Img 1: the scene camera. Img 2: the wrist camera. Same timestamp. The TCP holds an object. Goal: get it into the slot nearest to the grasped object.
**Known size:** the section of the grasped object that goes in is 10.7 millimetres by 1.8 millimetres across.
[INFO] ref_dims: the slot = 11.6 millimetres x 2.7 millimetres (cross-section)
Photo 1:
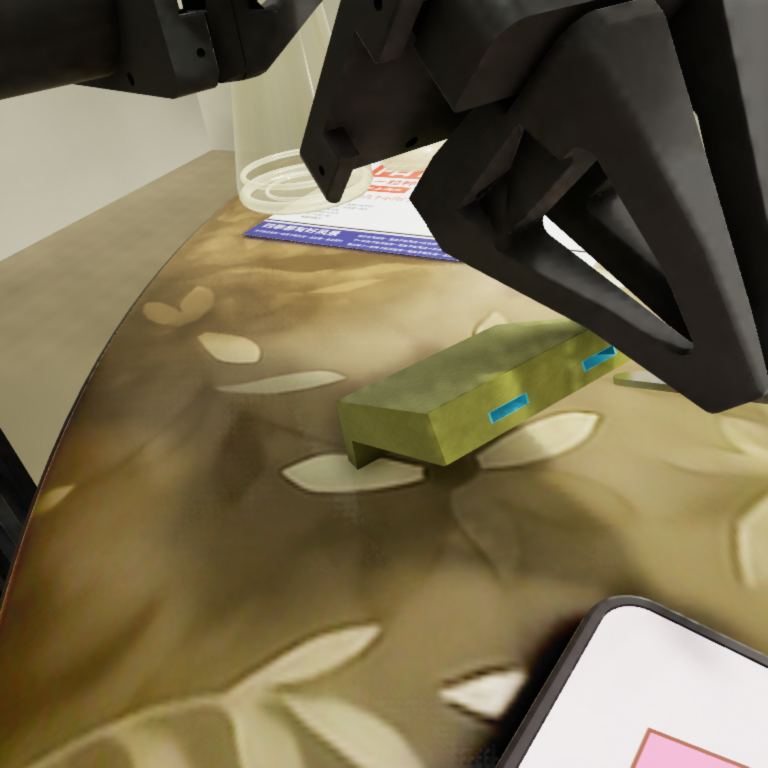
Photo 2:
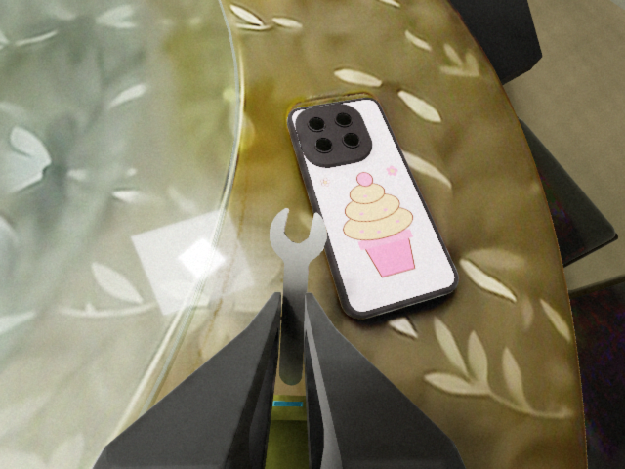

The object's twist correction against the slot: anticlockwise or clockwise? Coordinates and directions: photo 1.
The twist correction is anticlockwise.

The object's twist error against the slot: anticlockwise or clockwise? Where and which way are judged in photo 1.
The twist error is clockwise.

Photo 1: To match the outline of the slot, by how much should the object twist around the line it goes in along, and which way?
Anticlockwise, 12.4°.

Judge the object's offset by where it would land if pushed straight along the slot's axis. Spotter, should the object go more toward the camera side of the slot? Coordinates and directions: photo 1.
Yes

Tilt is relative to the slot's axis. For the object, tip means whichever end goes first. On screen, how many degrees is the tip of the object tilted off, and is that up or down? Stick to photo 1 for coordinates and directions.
3.9°, up

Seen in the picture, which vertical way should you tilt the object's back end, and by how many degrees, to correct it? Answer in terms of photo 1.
Up, 3.9°

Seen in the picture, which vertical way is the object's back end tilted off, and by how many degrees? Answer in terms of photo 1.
Down, 3.9°

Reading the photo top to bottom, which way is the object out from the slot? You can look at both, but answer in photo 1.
Toward the bottom

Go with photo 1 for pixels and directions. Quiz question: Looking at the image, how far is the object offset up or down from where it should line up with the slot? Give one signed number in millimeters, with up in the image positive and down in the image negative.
-5 mm

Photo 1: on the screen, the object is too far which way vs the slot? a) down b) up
a
